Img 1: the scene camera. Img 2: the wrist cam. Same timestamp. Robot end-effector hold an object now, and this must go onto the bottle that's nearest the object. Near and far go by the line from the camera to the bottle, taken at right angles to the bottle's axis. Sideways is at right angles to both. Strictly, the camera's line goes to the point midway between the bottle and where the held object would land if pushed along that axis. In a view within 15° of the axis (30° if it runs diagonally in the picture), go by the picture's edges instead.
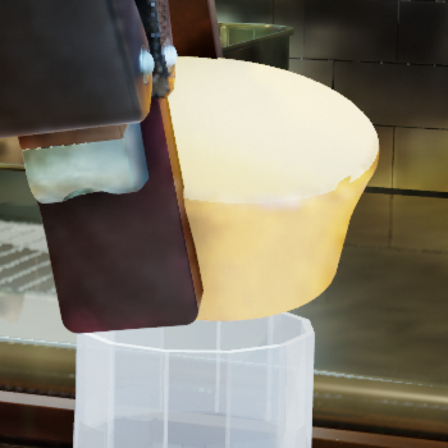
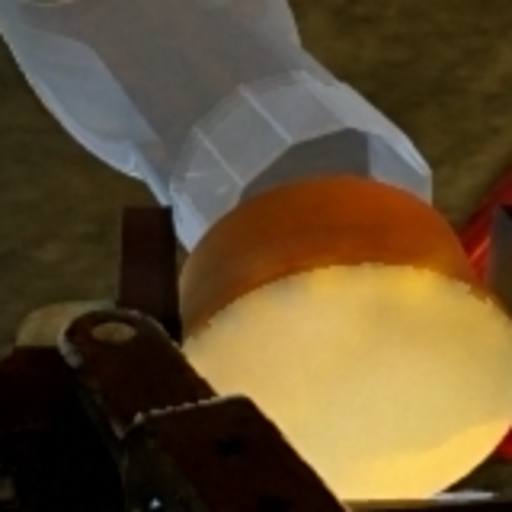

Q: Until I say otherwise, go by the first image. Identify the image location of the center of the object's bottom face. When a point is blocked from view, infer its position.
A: (200, 251)

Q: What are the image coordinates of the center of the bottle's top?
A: (192, 325)

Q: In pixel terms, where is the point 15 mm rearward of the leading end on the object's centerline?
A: (209, 170)

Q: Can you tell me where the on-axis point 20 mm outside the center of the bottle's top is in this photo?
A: (194, 209)

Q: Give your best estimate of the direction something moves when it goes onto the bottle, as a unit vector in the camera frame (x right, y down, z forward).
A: [-0.01, 0.98, 0.20]

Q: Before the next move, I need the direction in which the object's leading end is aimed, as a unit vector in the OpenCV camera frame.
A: [-0.06, 0.86, 0.50]

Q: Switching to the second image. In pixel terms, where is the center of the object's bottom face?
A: (323, 296)

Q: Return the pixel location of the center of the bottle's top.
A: (328, 231)

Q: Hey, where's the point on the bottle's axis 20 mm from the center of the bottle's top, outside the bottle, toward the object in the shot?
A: (386, 296)

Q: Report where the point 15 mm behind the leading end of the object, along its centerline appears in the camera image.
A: (337, 364)

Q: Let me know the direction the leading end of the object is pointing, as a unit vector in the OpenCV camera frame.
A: [-0.02, -0.53, 0.85]

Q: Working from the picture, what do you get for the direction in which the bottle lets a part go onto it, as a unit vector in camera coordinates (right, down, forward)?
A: [-0.33, -0.42, 0.85]

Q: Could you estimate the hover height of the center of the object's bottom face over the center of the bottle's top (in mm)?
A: 14

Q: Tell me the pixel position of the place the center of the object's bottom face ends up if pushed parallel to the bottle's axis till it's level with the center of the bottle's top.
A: (285, 249)

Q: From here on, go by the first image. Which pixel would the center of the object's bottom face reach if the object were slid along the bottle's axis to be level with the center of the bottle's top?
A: (199, 335)

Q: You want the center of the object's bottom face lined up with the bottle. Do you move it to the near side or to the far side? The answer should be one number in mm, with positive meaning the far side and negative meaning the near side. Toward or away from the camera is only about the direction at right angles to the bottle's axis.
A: 8

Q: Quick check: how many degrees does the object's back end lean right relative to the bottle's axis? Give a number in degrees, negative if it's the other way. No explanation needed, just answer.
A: 4

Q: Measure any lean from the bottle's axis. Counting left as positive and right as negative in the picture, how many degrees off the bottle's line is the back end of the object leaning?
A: -4°

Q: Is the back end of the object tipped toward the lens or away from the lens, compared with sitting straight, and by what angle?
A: Toward the lens, 18°

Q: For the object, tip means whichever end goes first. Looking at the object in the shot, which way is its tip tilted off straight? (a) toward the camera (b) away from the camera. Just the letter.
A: b
